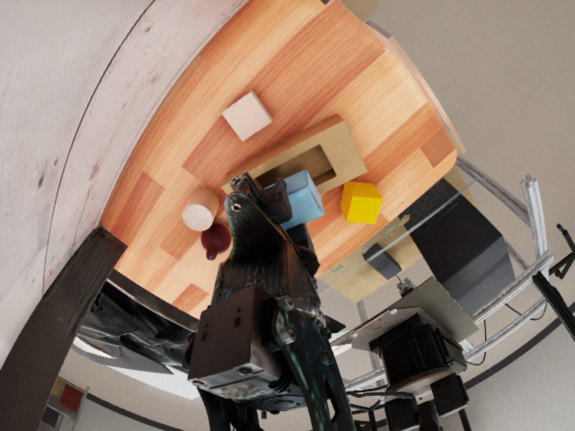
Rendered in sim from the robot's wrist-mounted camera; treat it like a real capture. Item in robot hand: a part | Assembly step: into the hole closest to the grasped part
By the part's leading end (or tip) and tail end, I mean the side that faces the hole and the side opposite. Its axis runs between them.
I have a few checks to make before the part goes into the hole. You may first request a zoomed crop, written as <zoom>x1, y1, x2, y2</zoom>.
<zoom>170, 90, 340, 260</zoom>
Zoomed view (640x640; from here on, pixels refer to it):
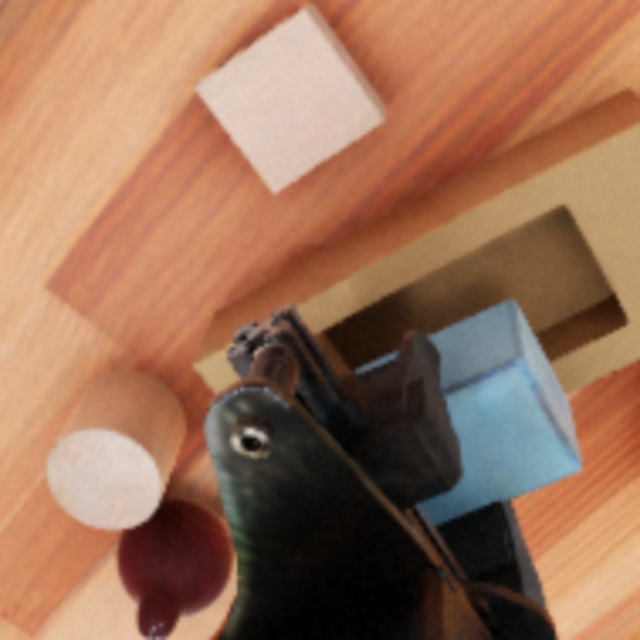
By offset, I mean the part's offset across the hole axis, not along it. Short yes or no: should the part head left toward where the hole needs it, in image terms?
No
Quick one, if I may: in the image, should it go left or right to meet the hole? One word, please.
right
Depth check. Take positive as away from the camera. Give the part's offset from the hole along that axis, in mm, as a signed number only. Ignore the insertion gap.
+14.9
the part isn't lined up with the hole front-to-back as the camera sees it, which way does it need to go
forward, toward the camera
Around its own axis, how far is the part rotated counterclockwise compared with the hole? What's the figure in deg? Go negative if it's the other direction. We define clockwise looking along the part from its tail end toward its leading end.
-2
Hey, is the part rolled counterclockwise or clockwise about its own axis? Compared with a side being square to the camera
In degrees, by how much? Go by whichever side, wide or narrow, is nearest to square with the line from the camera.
30° counterclockwise
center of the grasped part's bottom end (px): [416, 405]
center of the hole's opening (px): [466, 331]
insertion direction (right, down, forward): [-0.03, -0.54, 0.84]
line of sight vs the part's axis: 29°
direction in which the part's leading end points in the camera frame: [0.00, -0.55, 0.84]
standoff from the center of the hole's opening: 4.5 mm
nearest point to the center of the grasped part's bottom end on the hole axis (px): [467, 340]
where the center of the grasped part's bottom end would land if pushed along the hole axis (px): [416, 395]
